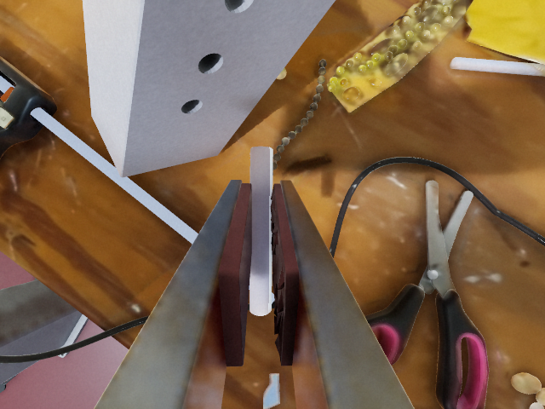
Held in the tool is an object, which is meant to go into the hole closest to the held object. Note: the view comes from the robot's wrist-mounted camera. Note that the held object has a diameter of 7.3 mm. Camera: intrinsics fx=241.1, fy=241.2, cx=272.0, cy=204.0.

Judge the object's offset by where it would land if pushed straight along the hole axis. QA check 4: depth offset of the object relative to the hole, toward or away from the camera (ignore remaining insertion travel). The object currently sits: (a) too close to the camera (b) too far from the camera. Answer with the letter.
a
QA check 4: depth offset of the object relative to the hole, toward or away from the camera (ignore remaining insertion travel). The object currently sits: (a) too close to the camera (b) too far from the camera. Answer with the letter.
a
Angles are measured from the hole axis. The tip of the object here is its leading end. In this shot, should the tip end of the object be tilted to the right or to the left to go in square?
It should be tilted to the left.
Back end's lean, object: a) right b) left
b
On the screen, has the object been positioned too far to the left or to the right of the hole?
It has been positioned too far to the right.
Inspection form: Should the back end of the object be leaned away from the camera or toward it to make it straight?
The back end should be leaned 5.3° toward the camera.
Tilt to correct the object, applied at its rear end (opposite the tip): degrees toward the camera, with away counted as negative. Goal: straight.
5.3°
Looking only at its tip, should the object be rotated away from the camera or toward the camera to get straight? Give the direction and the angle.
Away from the camera, 5.3°
